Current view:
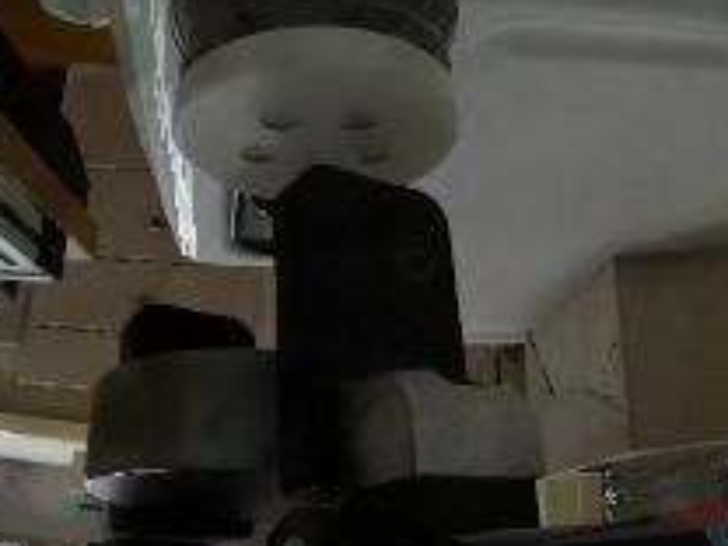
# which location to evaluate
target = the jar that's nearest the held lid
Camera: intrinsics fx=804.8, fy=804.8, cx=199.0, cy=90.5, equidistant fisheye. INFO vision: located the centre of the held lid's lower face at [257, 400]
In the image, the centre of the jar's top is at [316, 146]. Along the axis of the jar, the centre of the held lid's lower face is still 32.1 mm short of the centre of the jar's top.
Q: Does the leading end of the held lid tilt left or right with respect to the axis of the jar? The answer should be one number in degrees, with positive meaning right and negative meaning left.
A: -1
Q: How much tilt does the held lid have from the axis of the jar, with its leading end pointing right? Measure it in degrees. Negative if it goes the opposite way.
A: -1
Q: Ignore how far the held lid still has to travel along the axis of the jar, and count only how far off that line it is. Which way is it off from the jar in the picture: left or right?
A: Left
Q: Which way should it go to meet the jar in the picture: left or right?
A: Right
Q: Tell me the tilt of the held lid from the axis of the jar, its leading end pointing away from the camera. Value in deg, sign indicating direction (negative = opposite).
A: 6
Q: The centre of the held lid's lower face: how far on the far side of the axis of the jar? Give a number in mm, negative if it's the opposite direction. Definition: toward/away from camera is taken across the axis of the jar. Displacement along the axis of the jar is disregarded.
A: 13
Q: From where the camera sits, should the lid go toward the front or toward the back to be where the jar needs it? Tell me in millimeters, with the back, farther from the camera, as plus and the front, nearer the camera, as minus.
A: -13 mm
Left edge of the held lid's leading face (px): [97, 394]
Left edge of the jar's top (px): [170, 144]
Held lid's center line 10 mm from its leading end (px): [255, 472]
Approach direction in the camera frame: [0.07, -0.85, 0.53]
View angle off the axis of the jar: 62°
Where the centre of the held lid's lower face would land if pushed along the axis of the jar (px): [265, 185]
